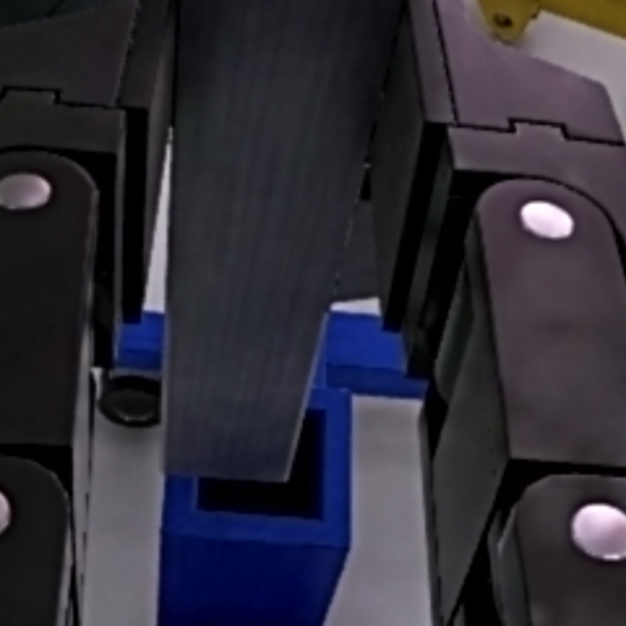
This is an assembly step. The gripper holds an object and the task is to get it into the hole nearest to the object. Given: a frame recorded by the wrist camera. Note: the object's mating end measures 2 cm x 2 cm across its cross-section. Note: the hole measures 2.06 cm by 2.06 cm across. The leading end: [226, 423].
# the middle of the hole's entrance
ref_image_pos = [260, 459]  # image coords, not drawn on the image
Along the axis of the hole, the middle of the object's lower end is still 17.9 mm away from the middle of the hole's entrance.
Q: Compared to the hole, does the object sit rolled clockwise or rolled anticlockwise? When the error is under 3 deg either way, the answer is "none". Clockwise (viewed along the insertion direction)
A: none

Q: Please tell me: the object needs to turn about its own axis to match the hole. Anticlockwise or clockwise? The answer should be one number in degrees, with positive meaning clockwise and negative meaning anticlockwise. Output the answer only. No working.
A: 1

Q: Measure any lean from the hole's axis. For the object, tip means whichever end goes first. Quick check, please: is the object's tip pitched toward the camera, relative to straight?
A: No

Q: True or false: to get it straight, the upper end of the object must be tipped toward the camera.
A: False

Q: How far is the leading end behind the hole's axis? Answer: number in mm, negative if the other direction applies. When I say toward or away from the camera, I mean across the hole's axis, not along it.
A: -4.9

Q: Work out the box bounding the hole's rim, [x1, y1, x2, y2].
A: [194, 402, 322, 518]

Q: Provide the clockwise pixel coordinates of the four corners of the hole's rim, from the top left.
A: [202, 402], [322, 412], [320, 518], [194, 508]

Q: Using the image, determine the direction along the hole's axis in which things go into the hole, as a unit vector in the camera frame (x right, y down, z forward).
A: [-0.10, 0.58, 0.81]

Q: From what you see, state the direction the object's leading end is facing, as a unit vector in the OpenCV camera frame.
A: [-0.10, 0.52, 0.85]

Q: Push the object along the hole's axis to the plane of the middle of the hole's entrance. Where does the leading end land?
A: [219, 478]

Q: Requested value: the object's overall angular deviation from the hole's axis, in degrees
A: 4 deg
